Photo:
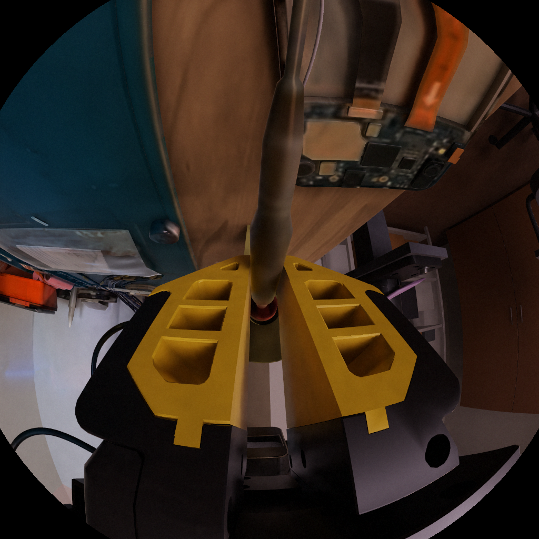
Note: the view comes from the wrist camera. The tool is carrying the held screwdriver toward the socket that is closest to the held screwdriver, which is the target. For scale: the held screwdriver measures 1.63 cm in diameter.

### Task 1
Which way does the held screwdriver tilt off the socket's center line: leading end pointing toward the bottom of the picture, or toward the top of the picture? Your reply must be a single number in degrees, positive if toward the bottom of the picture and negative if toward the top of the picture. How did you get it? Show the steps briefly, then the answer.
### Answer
Leading end at (261, 306)
50 mm back along its center line: (266, 265)
If it were straight, that would be at (251, 291)
The difference has a component of 26.6 px toward the top of the picture
At about 3.11 px/mm, that's 26.6 / 3.11 = 8.6 mm
Its rear end leans asin(8.6 / 50) = 10° that way, so its leading end points toward the bottom of the picture
Answer: +10
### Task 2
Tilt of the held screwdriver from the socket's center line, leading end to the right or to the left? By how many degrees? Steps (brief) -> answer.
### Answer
Leading end at (261, 306)
50 mm back along its center line: (266, 265)
If it were straight, that would be at (251, 291)
The difference has a component of 15.0 px to the right
At about 3.19 px/mm, that's 15.0 / 3.19 = 4.7 mm
Its rear end leans asin(4.7 / 50) = 5° that way, so its leading end points to the left
Answer: Left, 5°
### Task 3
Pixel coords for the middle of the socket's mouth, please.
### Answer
(262, 306)
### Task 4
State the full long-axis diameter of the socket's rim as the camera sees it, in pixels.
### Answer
37 px
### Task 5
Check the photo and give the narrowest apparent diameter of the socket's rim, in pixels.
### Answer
36 px
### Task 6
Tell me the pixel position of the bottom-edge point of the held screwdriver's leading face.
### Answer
(261, 321)
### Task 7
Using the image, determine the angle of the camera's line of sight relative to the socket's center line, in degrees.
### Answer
6°
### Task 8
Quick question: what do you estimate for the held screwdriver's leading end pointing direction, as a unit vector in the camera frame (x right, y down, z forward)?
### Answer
[-0.07, 0.43, 0.90]
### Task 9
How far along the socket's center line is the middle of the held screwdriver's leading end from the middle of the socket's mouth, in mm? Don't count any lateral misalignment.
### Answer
Can't tell exactly from nearly end-on: roughly 0 to 6 mm. A look from the side would help.
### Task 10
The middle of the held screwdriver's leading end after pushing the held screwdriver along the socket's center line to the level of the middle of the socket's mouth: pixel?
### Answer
(261, 307)
